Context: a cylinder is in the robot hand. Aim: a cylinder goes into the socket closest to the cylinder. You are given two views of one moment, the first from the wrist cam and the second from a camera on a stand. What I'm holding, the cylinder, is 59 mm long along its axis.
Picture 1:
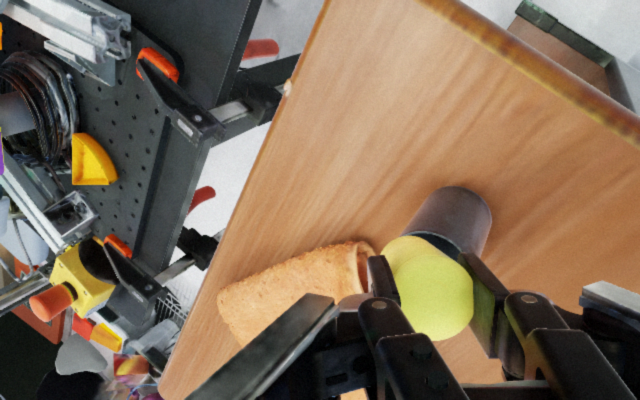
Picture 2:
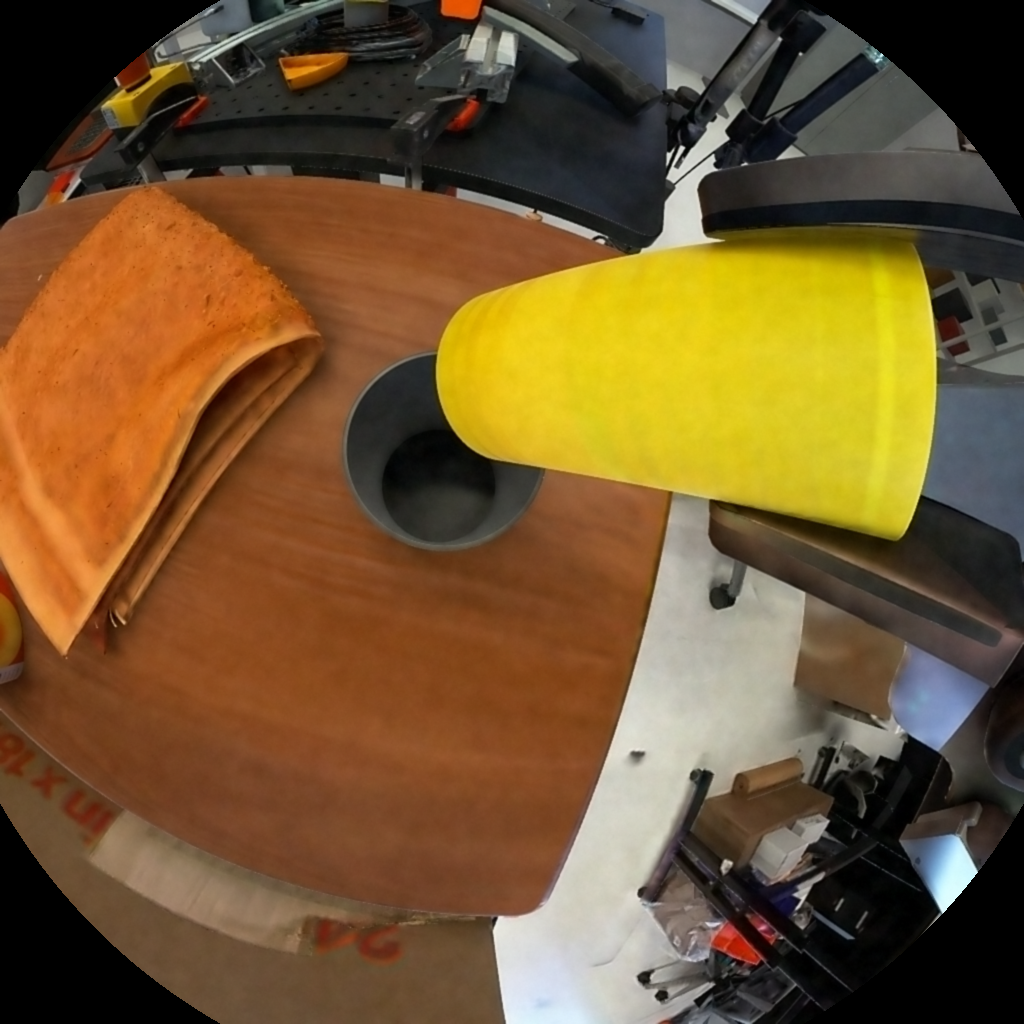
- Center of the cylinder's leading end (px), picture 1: [409, 266]
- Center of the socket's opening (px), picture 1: [428, 268]
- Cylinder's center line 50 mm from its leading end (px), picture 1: [427, 291]
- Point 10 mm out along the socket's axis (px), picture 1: [422, 279]
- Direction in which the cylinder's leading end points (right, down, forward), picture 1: [0.07, -0.03, 1.00]
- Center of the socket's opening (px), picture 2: [445, 444]
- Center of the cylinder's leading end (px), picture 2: [509, 375]
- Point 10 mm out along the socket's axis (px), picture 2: [447, 431]
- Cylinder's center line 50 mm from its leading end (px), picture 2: [832, 380]
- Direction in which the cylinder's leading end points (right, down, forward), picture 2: [-0.66, -0.20, 0.72]
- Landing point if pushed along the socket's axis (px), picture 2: [492, 409]
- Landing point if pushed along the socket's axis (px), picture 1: [420, 247]
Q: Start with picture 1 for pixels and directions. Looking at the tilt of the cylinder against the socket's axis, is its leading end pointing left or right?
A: Left
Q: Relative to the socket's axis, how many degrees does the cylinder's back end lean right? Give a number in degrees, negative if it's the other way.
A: 13
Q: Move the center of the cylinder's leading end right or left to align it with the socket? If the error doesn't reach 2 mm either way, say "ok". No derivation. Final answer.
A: Right
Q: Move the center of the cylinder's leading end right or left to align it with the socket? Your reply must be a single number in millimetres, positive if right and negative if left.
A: 8.7
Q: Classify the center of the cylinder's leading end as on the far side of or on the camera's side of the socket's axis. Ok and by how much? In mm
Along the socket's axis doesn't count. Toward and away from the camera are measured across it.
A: Camera's side, 9.4 mm
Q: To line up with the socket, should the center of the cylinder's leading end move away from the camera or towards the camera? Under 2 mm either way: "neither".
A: Away
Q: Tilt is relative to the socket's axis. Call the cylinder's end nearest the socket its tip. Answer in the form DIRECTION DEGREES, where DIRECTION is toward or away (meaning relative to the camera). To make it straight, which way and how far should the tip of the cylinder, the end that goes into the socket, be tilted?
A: toward 32
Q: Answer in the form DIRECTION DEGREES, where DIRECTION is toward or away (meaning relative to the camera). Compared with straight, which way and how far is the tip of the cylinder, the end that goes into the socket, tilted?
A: away 32
